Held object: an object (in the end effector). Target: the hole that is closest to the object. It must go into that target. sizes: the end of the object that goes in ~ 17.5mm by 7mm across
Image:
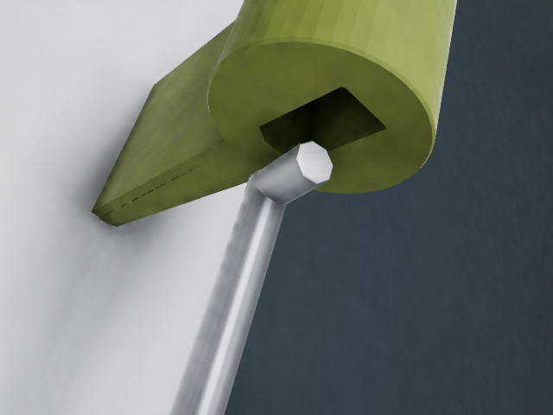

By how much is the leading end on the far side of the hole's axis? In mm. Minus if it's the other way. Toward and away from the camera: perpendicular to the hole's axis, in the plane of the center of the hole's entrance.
5.6
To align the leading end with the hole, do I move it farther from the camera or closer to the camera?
closer
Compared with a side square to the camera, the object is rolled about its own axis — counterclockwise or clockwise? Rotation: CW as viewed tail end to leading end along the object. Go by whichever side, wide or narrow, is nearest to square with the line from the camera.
clockwise
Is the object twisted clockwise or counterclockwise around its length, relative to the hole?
counterclockwise
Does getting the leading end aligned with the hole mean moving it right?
yes
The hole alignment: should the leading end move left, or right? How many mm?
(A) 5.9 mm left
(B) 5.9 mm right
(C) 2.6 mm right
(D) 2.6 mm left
C
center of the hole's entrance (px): [316, 129]
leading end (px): [290, 163]
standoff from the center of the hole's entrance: 4.3 mm
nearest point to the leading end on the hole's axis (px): [310, 149]
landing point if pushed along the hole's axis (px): [296, 144]
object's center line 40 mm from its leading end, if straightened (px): [218, 395]
